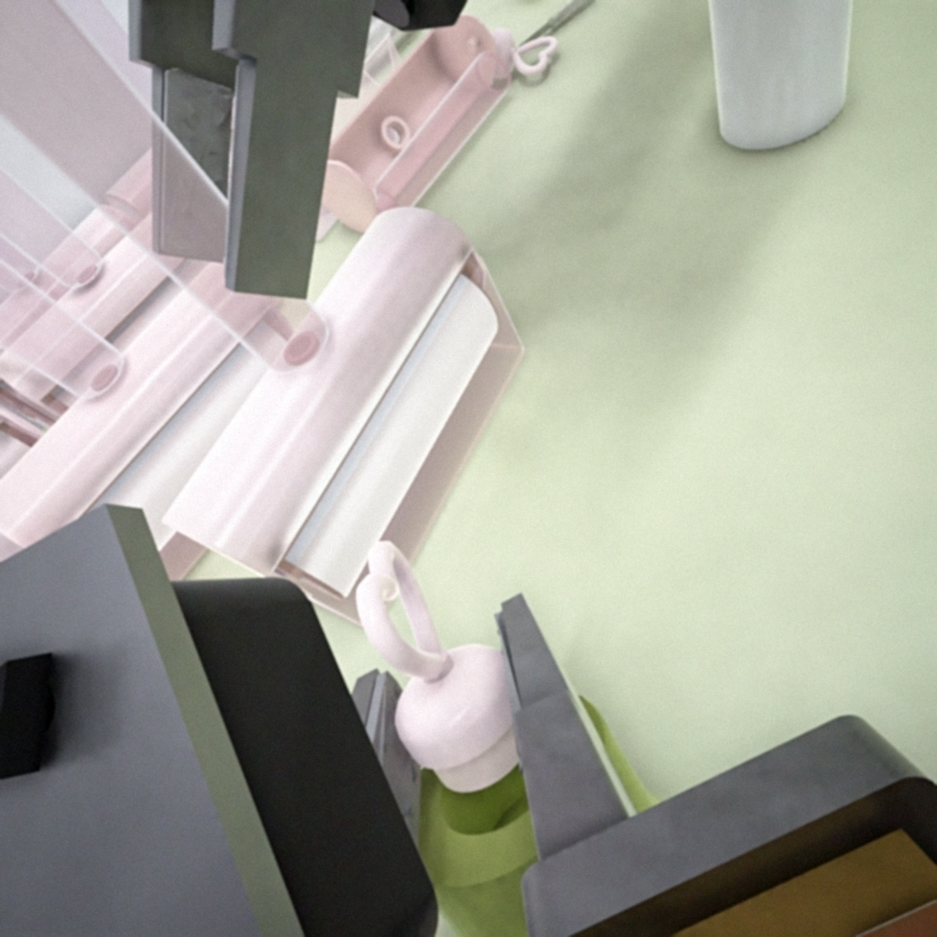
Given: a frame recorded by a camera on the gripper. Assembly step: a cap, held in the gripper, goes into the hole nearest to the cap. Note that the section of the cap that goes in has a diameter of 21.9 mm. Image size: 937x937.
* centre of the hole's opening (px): (499, 772)
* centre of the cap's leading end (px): (485, 745)
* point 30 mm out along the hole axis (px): (407, 629)
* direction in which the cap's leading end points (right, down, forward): [0.48, 0.85, 0.22]
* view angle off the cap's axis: 55°
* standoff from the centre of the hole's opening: 3 mm
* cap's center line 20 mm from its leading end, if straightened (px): (427, 654)
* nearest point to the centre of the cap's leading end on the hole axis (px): (491, 760)
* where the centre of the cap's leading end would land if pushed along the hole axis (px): (492, 757)

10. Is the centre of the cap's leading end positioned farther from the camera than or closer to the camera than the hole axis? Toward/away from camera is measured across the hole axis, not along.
farther

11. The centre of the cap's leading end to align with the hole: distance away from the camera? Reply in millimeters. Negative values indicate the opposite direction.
-5

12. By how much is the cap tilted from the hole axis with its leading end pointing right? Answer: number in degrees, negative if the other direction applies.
0

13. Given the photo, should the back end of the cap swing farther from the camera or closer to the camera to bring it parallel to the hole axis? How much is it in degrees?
3° farther

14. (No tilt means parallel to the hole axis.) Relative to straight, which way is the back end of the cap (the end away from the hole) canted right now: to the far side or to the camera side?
Camera side
